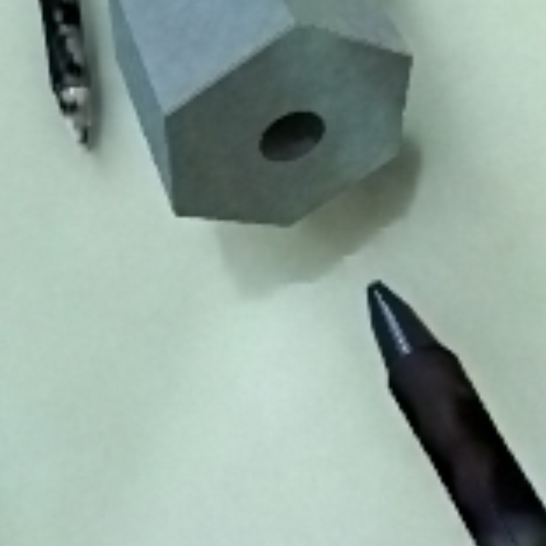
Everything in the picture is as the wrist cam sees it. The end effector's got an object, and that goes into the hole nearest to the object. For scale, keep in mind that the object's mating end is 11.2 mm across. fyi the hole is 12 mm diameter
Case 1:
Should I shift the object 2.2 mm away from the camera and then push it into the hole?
No. That move goes the wrong way. Tilt the object's back end 4° towards the camera, pivoting on its leading end. Shift the object 2.2 mm towards the camera. Then guide it straight in.
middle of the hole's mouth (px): (292, 137)
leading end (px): (373, 285)
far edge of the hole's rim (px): (302, 156)
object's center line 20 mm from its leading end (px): (433, 394)
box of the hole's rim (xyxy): [259, 111, 324, 162]
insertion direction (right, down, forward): [-0.44, -0.74, 0.51]
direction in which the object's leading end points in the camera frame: [-0.46, -0.76, 0.45]
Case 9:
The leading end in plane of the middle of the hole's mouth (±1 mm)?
no
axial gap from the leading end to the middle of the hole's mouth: 31.8 mm
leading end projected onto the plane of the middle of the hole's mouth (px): (298, 143)
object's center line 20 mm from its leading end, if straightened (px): (430, 392)
